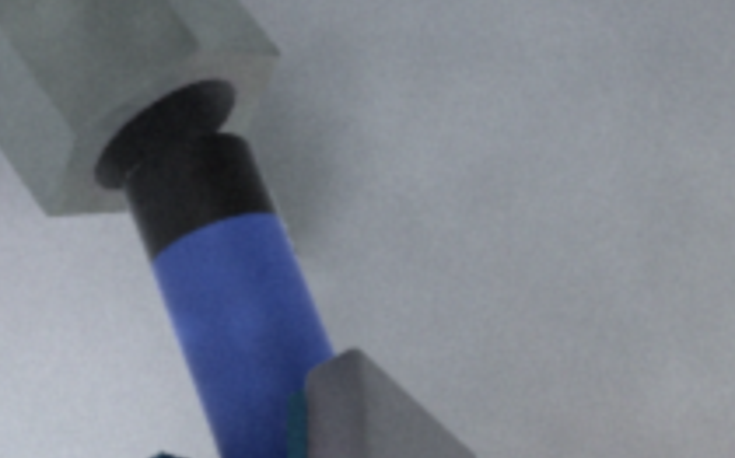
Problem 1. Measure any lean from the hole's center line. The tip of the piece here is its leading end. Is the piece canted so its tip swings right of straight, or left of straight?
Right

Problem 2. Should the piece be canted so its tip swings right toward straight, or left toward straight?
Left

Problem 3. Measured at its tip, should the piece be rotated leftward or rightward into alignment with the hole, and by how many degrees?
Leftward, 14°

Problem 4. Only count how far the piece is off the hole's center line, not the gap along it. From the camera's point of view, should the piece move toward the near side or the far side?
Toward the far side.

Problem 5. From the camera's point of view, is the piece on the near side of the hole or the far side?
The near side.

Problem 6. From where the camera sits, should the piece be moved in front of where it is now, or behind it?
behind
